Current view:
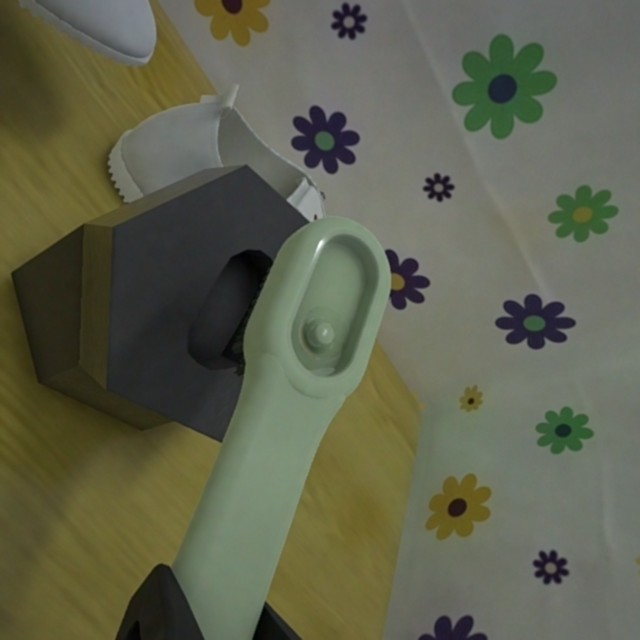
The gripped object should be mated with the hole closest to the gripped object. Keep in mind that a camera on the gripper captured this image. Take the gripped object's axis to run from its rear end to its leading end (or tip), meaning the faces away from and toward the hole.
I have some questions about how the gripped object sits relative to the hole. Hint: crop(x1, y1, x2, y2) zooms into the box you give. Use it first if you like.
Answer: crop(140, 160, 380, 400)
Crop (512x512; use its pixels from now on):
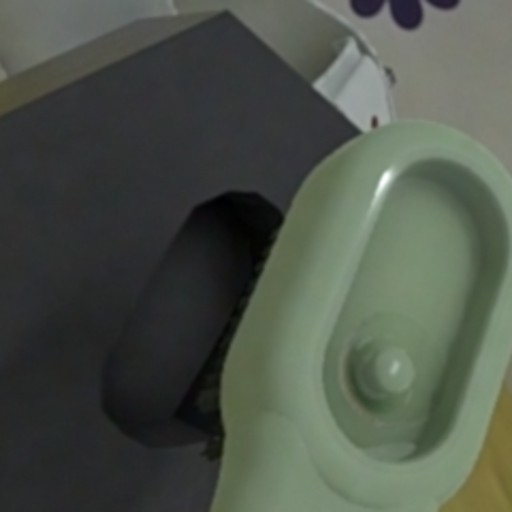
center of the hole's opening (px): [206, 320]
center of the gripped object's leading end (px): [297, 354]
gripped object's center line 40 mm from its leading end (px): [418, 305]
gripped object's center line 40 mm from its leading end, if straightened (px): [437, 401]
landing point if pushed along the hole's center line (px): [193, 319]

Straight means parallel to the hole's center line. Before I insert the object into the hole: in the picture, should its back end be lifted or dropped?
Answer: Dropped

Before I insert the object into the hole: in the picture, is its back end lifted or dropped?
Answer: Lifted

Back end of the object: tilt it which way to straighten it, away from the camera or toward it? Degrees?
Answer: Away from the camera, 11°

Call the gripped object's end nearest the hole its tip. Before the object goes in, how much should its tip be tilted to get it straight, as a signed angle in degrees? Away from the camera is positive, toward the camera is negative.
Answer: -11°

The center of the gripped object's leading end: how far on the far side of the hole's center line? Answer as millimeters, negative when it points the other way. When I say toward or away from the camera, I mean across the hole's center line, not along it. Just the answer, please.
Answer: -2.9

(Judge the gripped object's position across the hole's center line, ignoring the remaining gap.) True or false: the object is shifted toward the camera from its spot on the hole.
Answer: True
